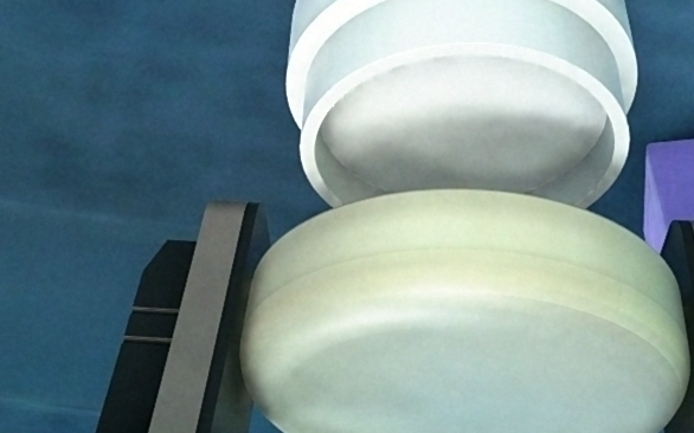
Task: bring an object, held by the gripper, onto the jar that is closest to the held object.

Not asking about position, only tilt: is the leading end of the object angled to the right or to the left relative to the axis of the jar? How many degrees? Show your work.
Leading end at (463, 310)
10 mm back along its center line: (461, 382)
If it were straight, that would be at (466, 382)
The difference has a component of 4.4 px to the left
At about 8.08 px/mm, that's 4.4 / 8.08 = 0.5 mm
Its rear end leans asin(0.5 / 10) = 3° that way, so its leading end points to the right
Answer: Right, 3°

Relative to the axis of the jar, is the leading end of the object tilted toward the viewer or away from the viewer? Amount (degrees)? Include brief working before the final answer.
If it were straight, the object would be seen about 61° from end-on
It's seen about 61° from end-on
Its rear end leans 61 - 61 = 0°
Answer: 0°

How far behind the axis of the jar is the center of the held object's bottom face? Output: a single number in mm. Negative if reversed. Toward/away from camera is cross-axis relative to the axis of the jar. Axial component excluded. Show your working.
Leading end at (463, 310), jar at (464, 156)
Gap along the axis ≈ 18.0 mm
Pushed straight on, it lands at (458, 197)
Its miss has a component of 40.1 px away from the viewer
Scale that way ≈ 4.26 px/mm
Offset = 40.1 / 4.26 = 9.4 mm
Answer: +9.4

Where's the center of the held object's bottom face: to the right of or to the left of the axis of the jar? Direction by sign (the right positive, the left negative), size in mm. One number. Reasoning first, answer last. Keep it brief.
Leading end at (463, 310), jar at (464, 156)
Gap along the axis ≈ 18.0 mm
Pushed straight on, it lands at (458, 197)
Its miss has a component of 7.5 px to the left
Scale that way ≈ 7.24 px/mm
Offset = 7.5 / 7.24 = 1.0 mm
Answer: -1.0

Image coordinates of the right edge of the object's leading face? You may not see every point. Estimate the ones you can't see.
(678, 313)

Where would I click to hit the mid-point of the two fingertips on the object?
(463, 266)

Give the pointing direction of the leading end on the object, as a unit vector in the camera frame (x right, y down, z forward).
[0.05, -0.76, 0.64]

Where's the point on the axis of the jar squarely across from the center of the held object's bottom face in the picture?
(469, 273)

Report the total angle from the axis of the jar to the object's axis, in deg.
3°
